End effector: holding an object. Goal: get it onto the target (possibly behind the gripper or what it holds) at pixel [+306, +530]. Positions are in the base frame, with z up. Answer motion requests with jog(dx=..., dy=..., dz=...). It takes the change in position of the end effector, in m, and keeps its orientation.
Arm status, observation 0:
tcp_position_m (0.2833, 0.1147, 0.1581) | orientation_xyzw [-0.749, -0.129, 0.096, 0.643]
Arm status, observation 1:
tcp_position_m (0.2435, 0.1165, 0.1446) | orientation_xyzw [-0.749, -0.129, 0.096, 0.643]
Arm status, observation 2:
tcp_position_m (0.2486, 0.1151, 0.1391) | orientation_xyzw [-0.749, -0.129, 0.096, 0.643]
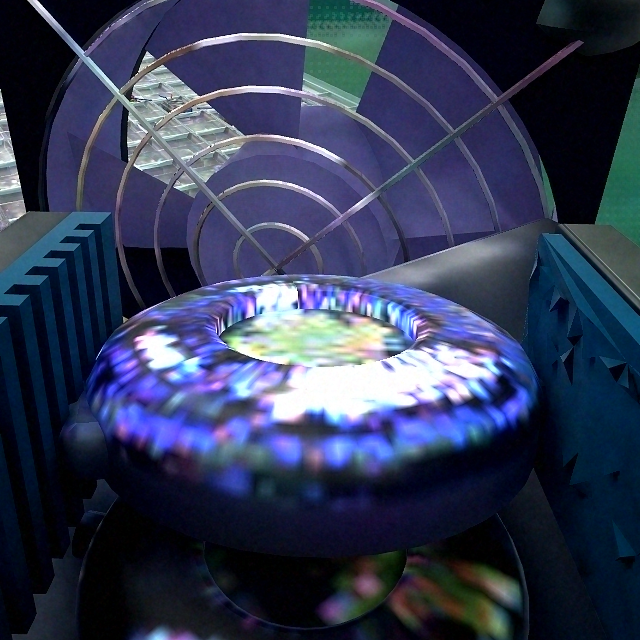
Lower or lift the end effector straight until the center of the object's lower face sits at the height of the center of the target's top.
jog(dx=0.0000, dy=0.0000, dz=-0.0049)

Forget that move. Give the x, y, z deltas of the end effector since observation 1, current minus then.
(0.0051, -0.0014, -0.0055)

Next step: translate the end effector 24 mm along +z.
jog(dx=0.0000, dy=0.0000, dz=0.0240)
